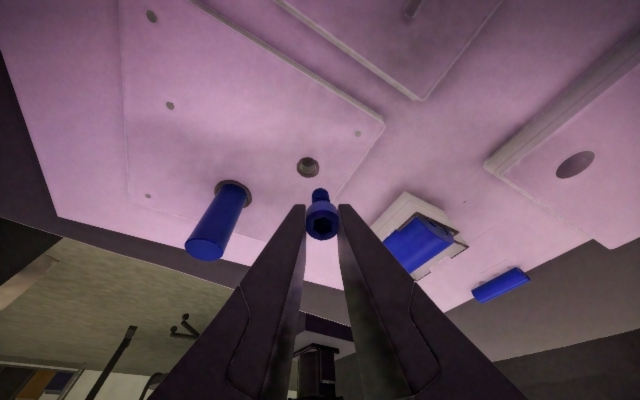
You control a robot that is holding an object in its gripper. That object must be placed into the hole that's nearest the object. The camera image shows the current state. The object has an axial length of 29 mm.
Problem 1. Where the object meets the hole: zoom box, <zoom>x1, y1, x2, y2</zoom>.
<zoom>250, 130, 370, 250</zoom>
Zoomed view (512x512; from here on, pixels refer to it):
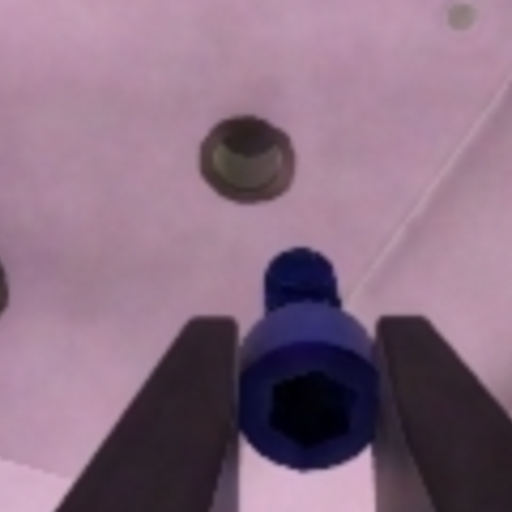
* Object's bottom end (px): (299, 279)
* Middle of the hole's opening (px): (247, 162)
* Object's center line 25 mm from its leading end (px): (305, 389)
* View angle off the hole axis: 29°
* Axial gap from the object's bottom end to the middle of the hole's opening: 20.4 mm
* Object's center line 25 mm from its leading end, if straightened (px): (308, 443)
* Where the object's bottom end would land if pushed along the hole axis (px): (295, 188)

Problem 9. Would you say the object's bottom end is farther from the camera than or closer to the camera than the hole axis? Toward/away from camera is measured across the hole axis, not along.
Farther

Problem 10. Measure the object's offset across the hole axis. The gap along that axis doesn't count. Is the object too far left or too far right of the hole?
right

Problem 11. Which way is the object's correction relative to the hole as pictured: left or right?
Left

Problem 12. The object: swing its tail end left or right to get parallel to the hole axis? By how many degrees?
Right, 1°

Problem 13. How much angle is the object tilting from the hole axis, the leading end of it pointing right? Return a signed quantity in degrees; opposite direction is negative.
1

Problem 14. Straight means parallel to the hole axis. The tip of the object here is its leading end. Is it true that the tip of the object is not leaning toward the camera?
Yes

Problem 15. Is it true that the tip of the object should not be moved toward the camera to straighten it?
No
